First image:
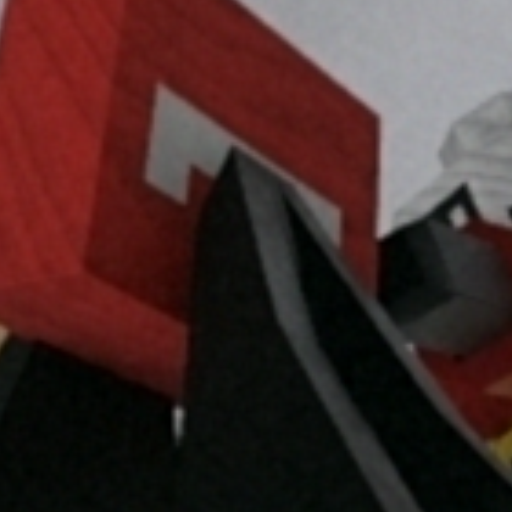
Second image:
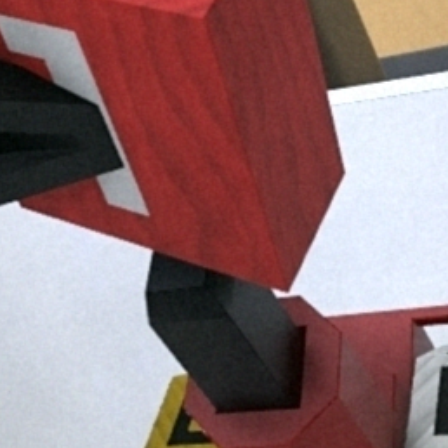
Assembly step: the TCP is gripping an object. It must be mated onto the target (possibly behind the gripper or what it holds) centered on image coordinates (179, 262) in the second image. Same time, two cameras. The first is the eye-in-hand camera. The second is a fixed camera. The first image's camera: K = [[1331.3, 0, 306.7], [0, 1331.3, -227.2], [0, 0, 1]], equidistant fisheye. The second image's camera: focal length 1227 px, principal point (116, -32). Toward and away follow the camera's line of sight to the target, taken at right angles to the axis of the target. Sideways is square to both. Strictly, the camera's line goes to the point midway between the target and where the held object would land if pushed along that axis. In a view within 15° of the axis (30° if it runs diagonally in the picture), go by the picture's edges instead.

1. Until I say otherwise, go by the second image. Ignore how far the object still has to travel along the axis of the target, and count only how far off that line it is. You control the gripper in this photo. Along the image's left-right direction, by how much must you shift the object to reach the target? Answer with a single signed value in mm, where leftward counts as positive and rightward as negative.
+5 mm
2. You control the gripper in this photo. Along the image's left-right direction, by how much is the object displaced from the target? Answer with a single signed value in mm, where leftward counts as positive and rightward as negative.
-5 mm
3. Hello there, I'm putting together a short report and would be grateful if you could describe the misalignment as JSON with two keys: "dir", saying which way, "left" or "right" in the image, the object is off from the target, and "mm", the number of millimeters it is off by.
{"dir": "right", "mm": 5}
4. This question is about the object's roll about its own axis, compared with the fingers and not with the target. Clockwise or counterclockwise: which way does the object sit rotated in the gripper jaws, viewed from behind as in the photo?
Clockwise
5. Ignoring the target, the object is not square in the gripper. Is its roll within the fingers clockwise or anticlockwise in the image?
Clockwise
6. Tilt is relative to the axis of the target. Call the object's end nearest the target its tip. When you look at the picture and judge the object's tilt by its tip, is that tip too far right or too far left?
The tip is too far left.
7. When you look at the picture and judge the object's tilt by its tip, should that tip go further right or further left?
The tip should go further right.
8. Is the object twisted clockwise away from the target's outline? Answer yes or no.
Yes
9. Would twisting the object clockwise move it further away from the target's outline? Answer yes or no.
Yes
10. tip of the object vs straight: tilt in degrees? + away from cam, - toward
+8°
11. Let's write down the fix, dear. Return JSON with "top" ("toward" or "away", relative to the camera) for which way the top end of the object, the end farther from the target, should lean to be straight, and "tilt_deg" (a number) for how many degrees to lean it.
{"top": "away", "tilt_deg": 8}
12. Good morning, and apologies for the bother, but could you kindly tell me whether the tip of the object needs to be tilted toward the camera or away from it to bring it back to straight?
Toward
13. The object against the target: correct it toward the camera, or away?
toward the camera
